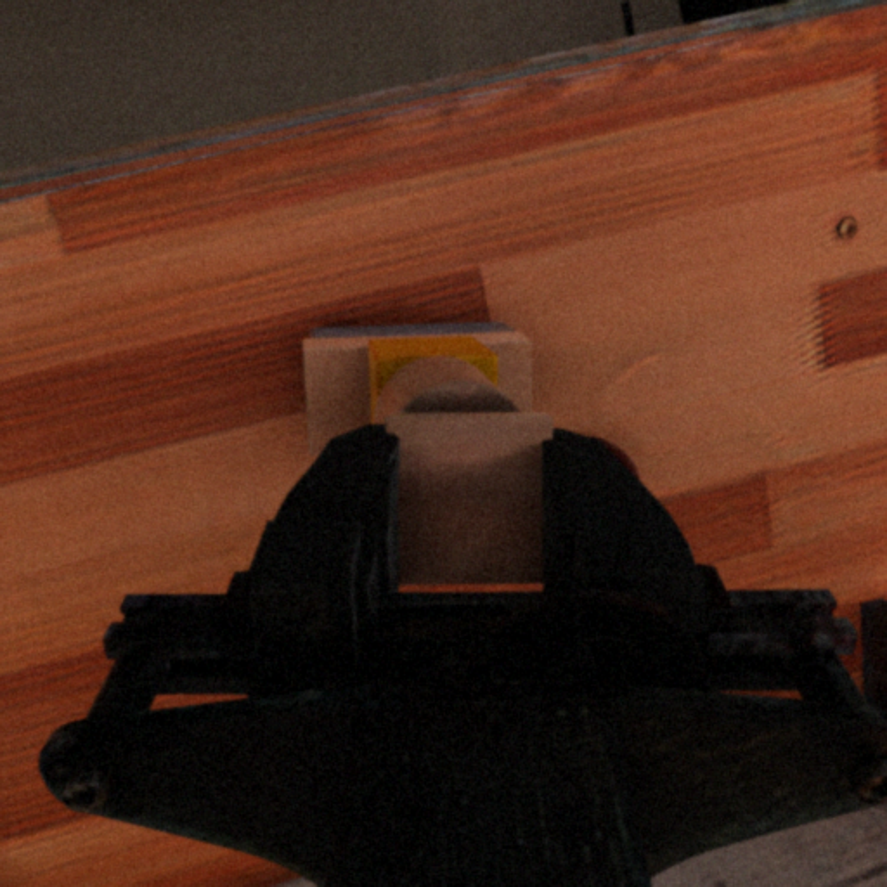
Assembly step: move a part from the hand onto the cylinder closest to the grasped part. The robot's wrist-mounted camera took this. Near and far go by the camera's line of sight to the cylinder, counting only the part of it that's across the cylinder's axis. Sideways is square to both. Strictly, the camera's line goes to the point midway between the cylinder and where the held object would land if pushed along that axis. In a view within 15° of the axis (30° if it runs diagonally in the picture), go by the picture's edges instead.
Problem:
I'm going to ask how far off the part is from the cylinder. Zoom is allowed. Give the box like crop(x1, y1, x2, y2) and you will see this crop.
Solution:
crop(260, 300, 600, 640)
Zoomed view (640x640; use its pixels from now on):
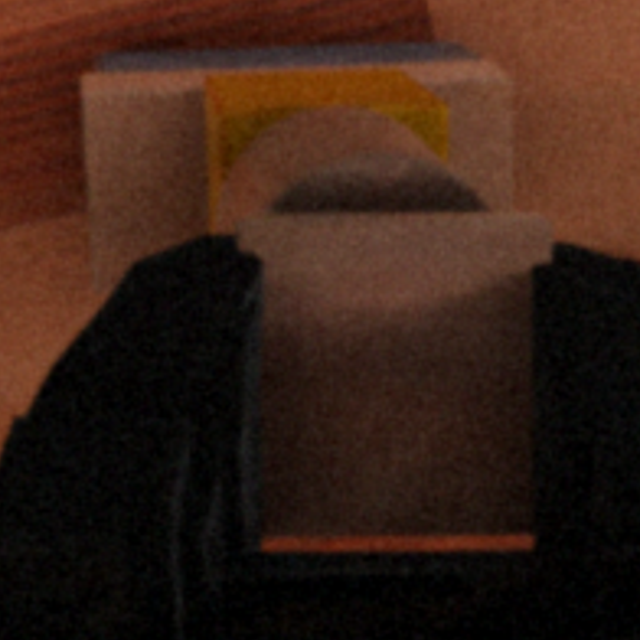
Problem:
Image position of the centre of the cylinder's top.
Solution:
[375, 292]
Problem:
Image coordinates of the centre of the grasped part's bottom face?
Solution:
[392, 358]
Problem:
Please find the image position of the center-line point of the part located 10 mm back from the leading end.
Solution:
[394, 373]
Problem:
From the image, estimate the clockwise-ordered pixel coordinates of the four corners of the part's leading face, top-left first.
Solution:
[246, 213], [537, 211], [536, 500], [250, 502]
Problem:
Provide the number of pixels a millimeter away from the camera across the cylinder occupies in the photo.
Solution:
9.1
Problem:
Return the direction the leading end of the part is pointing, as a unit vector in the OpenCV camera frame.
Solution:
[0.01, -0.09, 1.00]
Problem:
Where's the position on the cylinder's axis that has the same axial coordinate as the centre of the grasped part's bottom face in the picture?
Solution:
[384, 307]
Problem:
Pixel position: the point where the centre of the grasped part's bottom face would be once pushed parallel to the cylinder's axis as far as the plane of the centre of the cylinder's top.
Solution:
[383, 341]
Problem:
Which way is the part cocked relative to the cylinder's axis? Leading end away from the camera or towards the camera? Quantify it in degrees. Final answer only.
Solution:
away, 14°
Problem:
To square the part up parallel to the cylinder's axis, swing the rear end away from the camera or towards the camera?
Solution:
away
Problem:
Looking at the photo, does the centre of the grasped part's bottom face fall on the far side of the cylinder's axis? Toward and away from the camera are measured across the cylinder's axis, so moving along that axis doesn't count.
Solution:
yes
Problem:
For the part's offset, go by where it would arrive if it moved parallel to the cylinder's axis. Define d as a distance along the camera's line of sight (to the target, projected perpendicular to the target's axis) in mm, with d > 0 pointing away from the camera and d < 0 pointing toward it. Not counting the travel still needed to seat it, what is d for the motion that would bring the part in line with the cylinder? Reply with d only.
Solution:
-5.2
